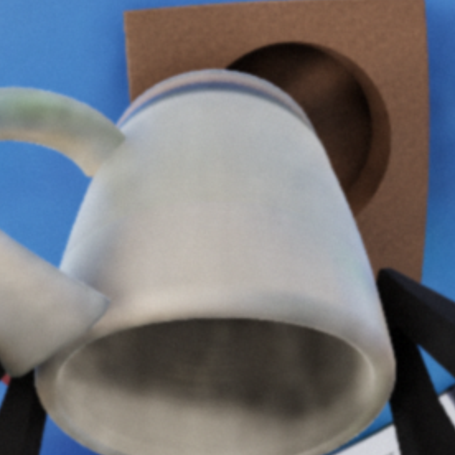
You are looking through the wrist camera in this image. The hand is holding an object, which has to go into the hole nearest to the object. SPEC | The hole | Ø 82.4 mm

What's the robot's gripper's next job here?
Swing the object's back end 15° up in the image, pivoting on its leading end. Move the object 32 mm right and 8 mm up in the image. Then push it straight in.

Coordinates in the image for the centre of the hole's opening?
[294, 145]

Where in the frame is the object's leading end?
[213, 173]

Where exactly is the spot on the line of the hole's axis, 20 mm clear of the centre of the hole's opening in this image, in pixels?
[303, 157]

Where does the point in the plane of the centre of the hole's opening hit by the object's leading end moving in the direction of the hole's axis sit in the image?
[214, 164]
